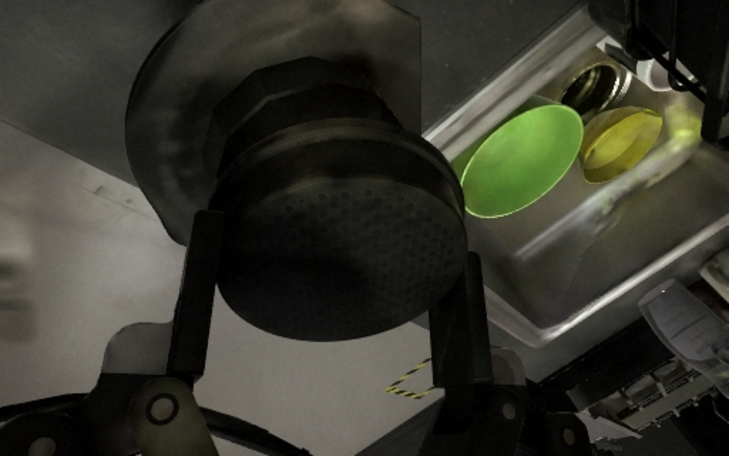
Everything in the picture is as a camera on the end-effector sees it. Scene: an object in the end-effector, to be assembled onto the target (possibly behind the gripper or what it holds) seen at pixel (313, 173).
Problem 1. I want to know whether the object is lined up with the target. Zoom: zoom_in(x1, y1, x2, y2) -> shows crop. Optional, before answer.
zoom_in(150, 0, 600, 450)
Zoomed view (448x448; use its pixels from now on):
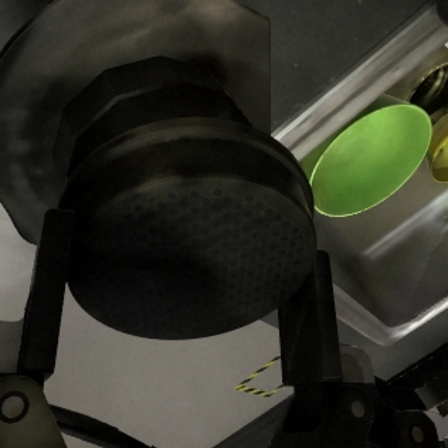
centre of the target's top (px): (163, 172)
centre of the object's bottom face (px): (187, 226)
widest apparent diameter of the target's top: 200 px
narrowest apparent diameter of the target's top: 151 px
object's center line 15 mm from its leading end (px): (194, 264)
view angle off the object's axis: 45°
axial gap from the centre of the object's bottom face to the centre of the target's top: 21.2 mm
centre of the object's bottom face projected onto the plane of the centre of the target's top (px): (166, 181)
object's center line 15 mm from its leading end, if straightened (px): (205, 263)

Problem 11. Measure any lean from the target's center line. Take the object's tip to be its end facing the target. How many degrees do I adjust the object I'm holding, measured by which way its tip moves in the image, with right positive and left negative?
-11°

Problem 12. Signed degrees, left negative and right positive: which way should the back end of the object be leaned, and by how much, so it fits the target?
+11°

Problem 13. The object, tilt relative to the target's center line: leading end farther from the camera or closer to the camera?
farther

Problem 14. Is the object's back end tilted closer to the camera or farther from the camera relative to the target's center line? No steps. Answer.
closer

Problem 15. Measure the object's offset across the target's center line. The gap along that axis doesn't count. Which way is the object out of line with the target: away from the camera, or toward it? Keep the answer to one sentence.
It is out of line away from the camera.
